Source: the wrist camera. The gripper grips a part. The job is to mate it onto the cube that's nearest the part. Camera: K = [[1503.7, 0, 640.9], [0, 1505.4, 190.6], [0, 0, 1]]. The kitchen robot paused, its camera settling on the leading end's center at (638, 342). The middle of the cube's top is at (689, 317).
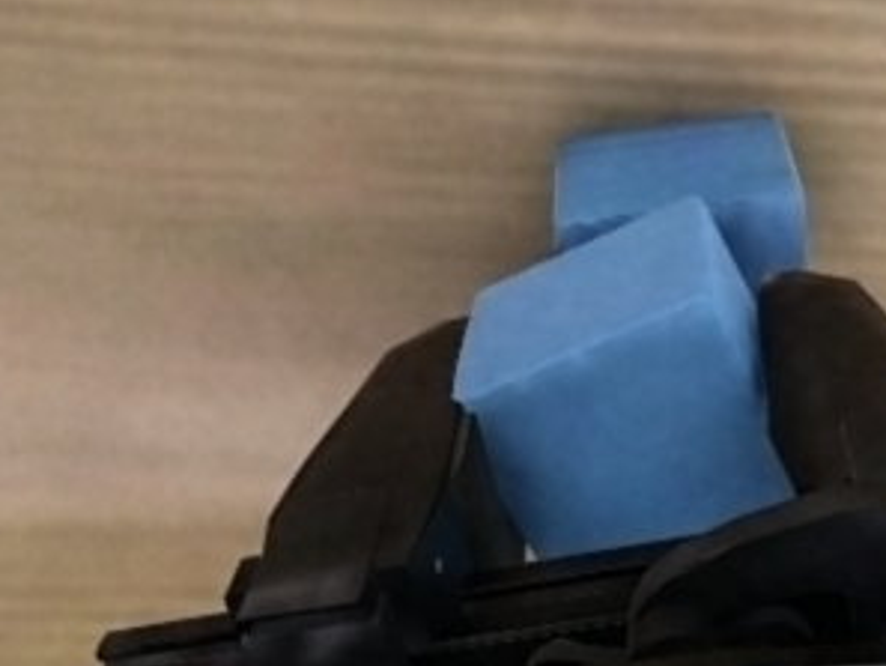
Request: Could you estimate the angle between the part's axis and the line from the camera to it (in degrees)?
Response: 27
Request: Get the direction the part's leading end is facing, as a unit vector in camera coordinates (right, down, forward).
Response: [0.01, -0.36, 0.93]
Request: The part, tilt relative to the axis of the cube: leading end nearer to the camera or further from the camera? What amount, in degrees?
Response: 3° further
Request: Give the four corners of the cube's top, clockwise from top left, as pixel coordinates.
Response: (551, 222), (805, 192), (818, 406), (581, 434)
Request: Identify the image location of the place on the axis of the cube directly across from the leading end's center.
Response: (692, 331)
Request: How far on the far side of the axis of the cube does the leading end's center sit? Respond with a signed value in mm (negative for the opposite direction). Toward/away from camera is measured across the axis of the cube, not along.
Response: 0.6
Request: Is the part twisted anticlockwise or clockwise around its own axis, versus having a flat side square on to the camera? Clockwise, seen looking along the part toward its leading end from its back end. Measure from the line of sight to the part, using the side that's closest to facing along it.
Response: anticlockwise
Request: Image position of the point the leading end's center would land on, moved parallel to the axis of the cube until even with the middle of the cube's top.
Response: (636, 328)
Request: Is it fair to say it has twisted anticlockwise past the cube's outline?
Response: Yes
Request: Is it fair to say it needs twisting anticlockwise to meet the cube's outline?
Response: No
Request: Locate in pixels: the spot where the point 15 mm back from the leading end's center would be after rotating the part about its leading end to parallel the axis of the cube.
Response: (645, 410)
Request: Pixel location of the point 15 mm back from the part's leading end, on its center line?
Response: (635, 405)
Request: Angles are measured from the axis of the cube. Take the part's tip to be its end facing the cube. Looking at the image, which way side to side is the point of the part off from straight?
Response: Right
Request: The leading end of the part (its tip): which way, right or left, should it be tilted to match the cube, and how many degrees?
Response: Left, 4°
